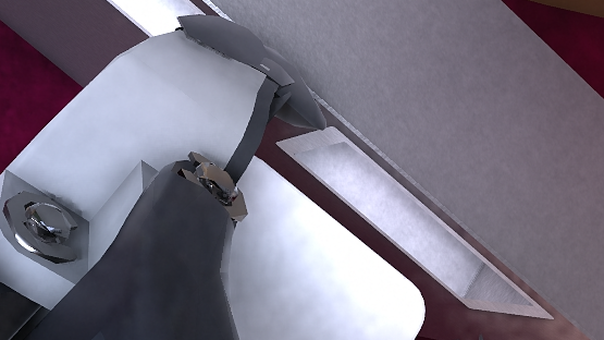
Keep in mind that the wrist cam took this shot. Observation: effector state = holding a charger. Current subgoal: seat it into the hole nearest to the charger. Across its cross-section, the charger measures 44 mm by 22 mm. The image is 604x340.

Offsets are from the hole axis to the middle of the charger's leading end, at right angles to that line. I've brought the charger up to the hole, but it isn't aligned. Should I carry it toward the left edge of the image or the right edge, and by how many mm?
The right edge, 13.7 mm

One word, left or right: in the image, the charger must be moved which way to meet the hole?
right

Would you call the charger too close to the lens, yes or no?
Yes

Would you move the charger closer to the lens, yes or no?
No
